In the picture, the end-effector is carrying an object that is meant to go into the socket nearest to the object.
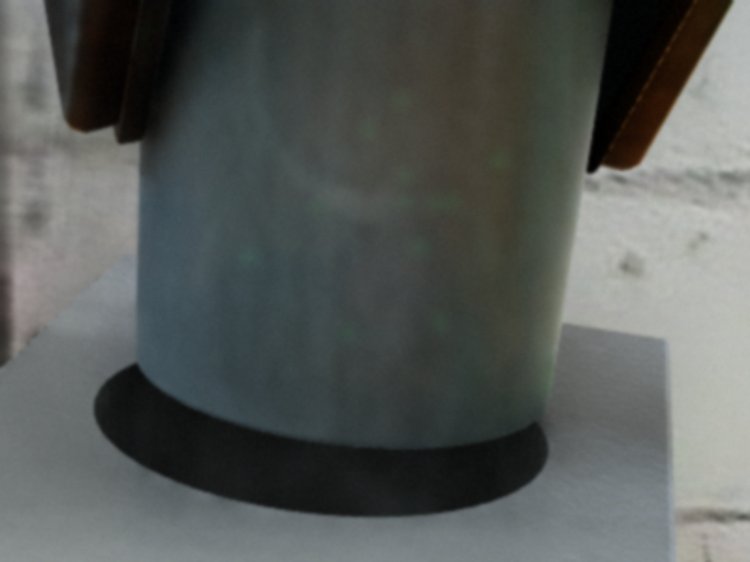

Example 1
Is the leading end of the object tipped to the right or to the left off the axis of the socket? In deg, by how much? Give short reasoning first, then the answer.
Leading end at (345, 371)
30 mm back along its center line: (373, 66)
If it were straight, that would be at (372, 67)
The difference has a component of 0.8 px to the right
At about 10.65 px/mm, that's 0.8 / 10.65 = 0.1 mm
Its tail end leans asin(0.1 / 30) = 0° that way
So: 0°

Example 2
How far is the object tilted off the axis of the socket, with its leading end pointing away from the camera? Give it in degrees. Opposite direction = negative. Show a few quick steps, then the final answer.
If it were straight, the object would be seen about 70° from end-on
It's seen about 71° from end-on
Its tail end leans 71 - 70 = 1° further from the camera, so its leading end points nearer to the camera
So: -1

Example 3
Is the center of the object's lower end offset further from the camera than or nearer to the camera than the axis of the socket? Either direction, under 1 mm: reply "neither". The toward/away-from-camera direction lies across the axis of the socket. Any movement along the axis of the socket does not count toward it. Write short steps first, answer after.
Leading end at (345, 371), socket at (325, 419)
Gap along the axis ≈ 1.9 mm
Pushed straight in, it lands at (344, 389)
Its miss has a component of 32.3 px further from the camera
Scale that way ≈ 3.54 px/mm
Offset = 32.3 / 3.54 = 9.1 mm
So: Further

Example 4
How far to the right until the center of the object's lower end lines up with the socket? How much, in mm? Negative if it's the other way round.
-1.6
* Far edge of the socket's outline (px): (333, 345)
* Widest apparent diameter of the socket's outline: 457 px
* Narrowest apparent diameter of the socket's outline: 169 px
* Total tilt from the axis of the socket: 1°
